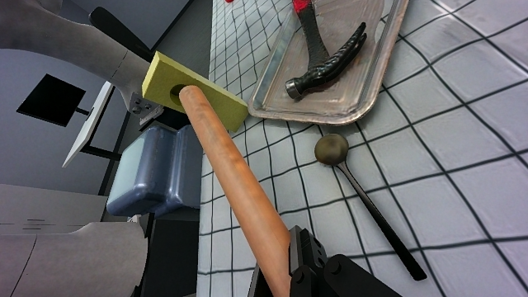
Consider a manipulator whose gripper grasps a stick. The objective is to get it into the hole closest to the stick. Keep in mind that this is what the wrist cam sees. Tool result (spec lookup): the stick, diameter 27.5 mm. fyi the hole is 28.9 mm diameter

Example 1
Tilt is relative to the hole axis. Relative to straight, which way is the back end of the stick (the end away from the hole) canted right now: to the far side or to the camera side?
Far side

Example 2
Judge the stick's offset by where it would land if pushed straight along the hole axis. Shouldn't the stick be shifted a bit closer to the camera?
No

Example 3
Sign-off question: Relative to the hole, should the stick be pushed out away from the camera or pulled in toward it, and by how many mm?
Out away from the camera, 4.7 mm

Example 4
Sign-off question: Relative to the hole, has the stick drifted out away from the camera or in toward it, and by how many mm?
In toward the camera, 4.7 mm

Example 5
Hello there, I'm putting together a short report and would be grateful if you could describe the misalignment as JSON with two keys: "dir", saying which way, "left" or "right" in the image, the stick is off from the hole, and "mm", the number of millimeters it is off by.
{"dir": "right", "mm": 9.4}

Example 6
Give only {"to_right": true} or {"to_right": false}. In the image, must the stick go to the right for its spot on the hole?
{"to_right": false}
